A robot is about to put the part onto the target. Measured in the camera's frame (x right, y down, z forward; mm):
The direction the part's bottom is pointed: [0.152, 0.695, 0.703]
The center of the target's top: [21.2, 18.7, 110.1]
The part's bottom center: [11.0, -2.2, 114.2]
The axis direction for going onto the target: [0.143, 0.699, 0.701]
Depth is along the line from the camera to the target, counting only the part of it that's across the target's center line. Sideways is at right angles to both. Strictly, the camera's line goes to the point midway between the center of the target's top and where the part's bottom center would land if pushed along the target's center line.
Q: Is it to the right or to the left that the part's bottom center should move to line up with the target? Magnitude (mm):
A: 9.3 mm right

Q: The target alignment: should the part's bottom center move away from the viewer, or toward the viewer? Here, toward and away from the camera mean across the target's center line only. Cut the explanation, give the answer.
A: Toward

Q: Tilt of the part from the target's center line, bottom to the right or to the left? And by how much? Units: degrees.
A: 0.5° right
